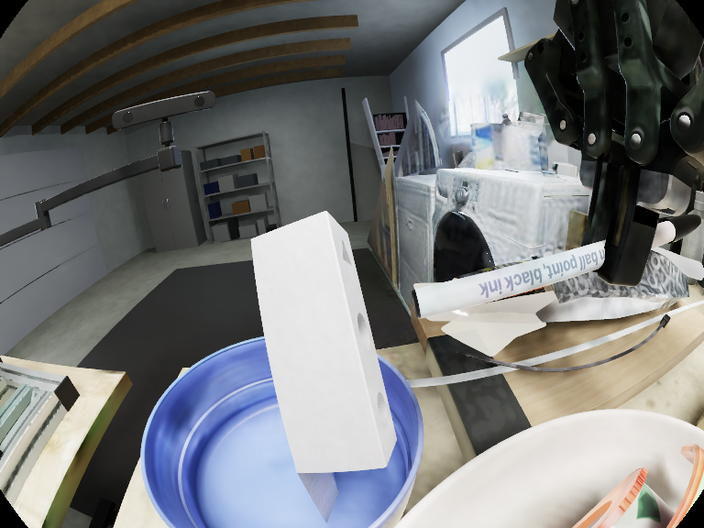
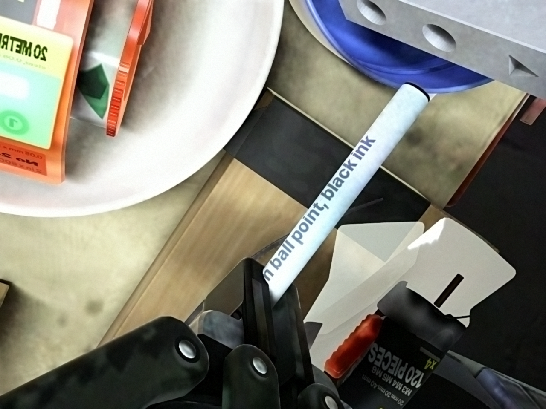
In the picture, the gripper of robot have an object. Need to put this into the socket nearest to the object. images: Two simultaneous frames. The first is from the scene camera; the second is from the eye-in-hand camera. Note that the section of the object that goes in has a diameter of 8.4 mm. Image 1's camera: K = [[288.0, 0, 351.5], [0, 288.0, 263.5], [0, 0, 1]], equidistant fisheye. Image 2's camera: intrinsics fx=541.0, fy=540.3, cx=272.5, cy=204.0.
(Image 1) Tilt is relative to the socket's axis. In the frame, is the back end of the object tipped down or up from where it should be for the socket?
down
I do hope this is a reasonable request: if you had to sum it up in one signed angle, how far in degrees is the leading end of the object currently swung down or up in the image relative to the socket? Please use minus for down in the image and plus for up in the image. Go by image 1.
+3°
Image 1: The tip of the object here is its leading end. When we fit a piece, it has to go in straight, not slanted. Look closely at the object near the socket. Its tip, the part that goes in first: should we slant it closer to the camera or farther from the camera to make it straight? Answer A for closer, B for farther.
B
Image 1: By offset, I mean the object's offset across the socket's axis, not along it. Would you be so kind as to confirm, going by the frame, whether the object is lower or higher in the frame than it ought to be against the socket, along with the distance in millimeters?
Higher, 4 mm
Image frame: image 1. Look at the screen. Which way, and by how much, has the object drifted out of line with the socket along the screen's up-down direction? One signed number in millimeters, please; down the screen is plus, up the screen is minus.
-4 mm
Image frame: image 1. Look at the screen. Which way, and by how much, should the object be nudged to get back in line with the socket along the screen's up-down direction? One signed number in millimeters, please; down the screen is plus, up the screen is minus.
+4 mm
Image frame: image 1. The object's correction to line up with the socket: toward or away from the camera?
Toward
